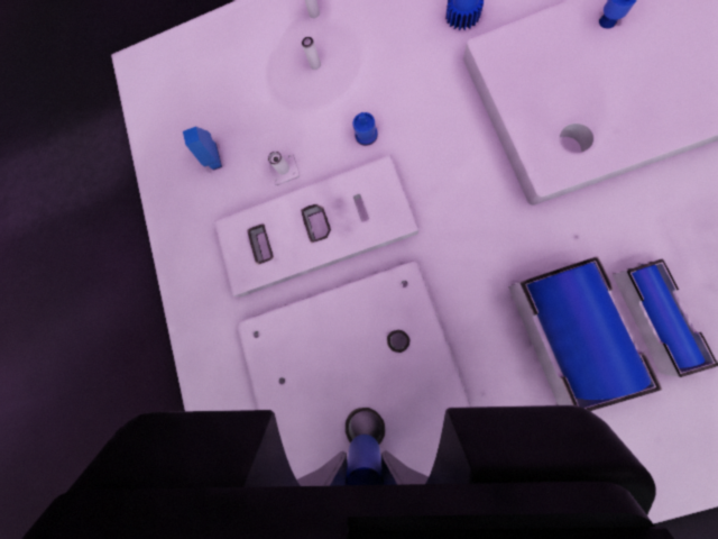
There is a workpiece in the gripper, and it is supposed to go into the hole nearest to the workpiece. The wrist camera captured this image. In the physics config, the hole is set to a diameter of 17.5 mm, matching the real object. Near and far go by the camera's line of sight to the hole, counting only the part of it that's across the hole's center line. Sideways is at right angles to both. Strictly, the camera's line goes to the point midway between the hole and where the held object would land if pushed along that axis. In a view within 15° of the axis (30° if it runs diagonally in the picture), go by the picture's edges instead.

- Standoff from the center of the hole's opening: 4.8 mm
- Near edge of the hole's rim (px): (371, 412)
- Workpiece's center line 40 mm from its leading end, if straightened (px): (351, 487)
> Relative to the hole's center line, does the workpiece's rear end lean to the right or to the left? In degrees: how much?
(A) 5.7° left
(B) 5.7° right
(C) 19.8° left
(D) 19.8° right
B
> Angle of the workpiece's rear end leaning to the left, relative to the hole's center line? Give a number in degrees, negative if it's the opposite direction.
-5.7
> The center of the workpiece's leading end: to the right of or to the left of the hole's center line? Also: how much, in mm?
Right, 3.5 mm
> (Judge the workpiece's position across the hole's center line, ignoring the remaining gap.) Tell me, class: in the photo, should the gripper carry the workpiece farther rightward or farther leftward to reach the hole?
It should carry it farther leftward.
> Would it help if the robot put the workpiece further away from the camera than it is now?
No
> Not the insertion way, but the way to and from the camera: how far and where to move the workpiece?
8.4 mm closer to the camera
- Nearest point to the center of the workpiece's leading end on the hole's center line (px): (364, 431)
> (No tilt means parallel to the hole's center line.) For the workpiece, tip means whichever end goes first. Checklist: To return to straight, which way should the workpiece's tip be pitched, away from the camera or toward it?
The tip should be pitched 5.8° toward the camera.
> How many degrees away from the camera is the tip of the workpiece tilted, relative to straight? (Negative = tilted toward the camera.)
5.8°
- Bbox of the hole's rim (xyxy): [348, 411, 381, 446]
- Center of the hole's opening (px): (365, 428)
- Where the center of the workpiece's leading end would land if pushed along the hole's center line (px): (365, 447)
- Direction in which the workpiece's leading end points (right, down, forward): [0.01, 0.21, 0.98]
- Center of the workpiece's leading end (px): (364, 450)
